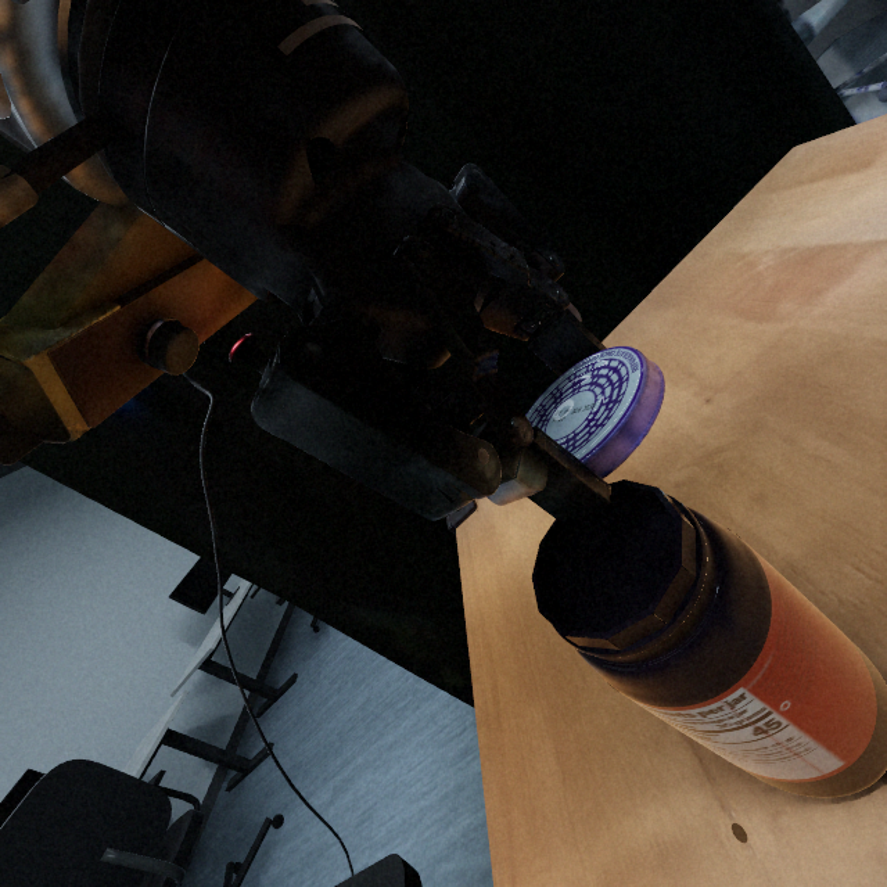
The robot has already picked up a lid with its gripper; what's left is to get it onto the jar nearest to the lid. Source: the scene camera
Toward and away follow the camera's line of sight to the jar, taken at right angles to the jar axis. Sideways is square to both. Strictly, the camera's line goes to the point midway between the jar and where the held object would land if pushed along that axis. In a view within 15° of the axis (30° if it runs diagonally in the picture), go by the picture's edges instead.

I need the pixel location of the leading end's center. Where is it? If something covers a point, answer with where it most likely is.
(583, 427)
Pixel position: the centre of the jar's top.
(596, 551)
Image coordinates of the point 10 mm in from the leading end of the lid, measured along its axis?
(565, 412)
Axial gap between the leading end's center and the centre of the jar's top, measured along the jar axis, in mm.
19 mm
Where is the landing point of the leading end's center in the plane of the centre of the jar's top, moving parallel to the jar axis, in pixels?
(613, 454)
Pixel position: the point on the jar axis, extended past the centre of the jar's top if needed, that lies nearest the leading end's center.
(559, 523)
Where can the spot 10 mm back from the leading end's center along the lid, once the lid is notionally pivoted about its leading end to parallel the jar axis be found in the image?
(566, 412)
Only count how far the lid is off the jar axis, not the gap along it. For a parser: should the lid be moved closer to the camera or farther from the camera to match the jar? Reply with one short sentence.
It should be moved closer to the camera.
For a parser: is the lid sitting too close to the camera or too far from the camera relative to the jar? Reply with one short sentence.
It is too far from the camera.
